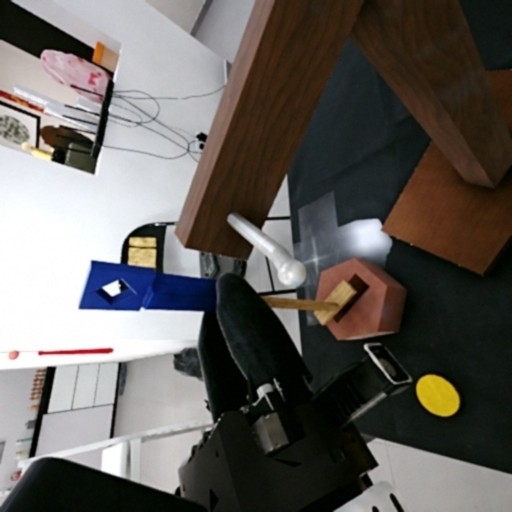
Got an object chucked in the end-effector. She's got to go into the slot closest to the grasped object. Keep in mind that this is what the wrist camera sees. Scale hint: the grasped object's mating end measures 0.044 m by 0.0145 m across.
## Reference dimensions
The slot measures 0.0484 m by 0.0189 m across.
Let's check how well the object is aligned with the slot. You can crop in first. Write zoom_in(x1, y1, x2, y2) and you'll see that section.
zoom_in(160, 210, 400, 450)
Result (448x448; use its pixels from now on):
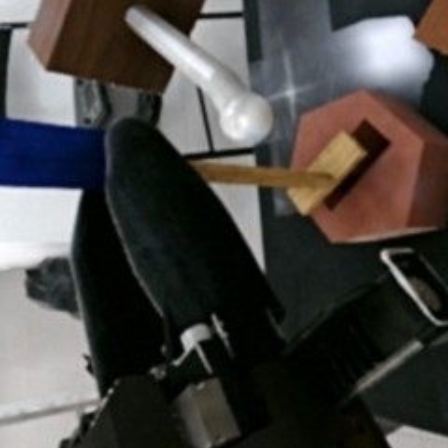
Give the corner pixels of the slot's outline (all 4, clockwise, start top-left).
[364, 117], [391, 142], [330, 212], [308, 185]
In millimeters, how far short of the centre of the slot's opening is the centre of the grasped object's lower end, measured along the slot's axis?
19.1 mm
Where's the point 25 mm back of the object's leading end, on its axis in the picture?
[295, 170]
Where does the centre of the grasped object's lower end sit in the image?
[328, 173]
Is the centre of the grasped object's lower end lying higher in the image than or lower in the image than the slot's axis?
Lower
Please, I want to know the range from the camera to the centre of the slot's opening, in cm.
26.6 cm
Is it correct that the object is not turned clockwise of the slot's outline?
No
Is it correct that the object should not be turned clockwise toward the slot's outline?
Yes
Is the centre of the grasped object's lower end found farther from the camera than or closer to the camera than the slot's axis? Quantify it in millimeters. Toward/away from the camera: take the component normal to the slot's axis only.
1.8 mm closer
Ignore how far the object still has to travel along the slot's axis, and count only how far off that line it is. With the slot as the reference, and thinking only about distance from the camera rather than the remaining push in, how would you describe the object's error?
Closer to the camera than the target
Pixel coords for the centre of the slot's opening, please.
[347, 165]
